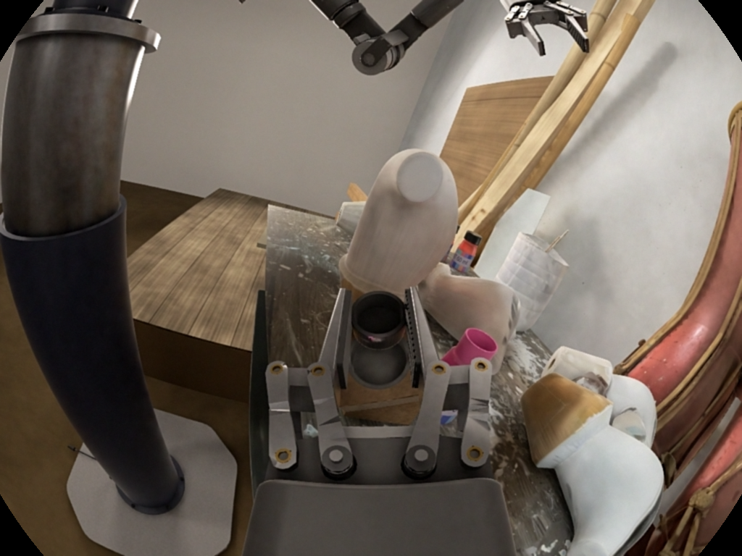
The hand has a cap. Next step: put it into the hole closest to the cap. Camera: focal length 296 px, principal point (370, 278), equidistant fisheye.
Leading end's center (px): (379, 327)
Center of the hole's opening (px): (378, 357)
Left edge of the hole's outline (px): (350, 362)
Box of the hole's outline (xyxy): [350, 331, 406, 384]
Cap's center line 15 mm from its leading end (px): (378, 315)
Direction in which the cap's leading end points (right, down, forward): [0.04, 0.65, 0.76]
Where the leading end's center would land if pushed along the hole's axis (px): (379, 331)
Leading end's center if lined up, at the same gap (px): (377, 353)
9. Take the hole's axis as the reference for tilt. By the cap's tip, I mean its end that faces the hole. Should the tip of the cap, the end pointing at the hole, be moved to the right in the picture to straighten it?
Yes
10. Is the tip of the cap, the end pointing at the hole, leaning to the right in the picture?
No
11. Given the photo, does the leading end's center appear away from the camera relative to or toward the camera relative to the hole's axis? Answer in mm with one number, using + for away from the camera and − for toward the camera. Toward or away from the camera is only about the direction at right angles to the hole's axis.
18.2
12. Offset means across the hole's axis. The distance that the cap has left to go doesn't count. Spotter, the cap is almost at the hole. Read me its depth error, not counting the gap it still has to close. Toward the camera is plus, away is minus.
-18.2 mm
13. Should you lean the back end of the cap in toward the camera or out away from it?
toward
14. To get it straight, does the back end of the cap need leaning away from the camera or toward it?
Toward the camera
